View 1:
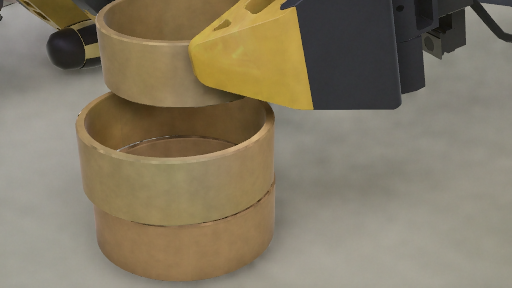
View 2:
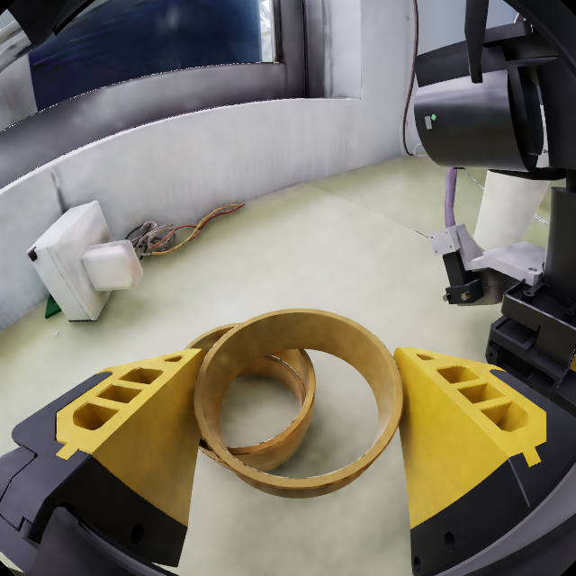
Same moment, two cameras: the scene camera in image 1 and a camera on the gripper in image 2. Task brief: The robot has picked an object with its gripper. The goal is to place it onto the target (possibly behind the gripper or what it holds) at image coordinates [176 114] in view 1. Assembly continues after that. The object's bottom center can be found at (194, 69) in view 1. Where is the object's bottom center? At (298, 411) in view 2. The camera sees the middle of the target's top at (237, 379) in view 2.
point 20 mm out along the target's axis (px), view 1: (173, 60)
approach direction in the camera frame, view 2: [0.04, 0.74, 0.67]
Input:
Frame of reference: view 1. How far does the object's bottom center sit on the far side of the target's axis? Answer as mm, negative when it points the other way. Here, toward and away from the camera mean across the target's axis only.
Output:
+31
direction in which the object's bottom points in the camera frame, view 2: [0.04, 0.77, 0.64]
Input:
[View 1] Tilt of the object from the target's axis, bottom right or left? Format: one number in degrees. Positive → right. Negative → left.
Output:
+2.6
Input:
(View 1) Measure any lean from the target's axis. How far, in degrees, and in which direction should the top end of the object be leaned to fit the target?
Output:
2.6° to the right
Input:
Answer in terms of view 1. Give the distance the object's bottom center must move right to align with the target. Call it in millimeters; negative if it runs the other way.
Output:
-7
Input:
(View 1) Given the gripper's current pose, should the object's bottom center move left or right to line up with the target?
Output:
left
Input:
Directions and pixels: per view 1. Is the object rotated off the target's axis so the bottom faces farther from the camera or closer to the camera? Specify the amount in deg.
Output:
1.1 deg farther
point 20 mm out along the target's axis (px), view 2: (227, 354)
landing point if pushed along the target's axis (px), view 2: (298, 415)
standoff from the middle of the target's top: 5 mm
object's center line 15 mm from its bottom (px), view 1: (191, 32)
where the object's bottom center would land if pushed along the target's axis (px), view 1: (194, 80)
